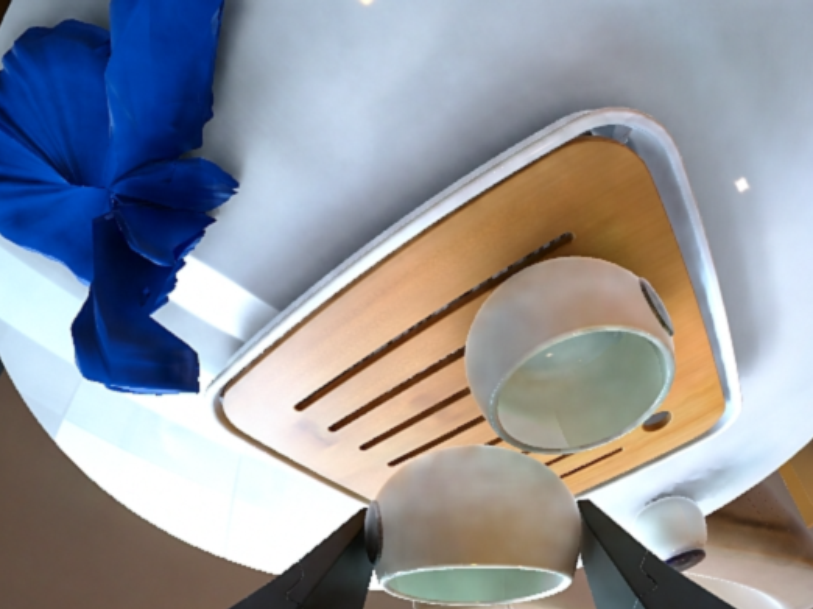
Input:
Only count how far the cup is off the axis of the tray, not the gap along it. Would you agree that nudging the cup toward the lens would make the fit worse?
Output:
Yes

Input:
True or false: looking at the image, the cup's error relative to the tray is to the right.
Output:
False

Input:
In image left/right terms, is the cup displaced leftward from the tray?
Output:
Yes

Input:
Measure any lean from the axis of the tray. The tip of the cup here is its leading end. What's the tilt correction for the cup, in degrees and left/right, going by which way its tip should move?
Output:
7° left

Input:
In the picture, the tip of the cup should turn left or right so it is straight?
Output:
left

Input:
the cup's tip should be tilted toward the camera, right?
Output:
no
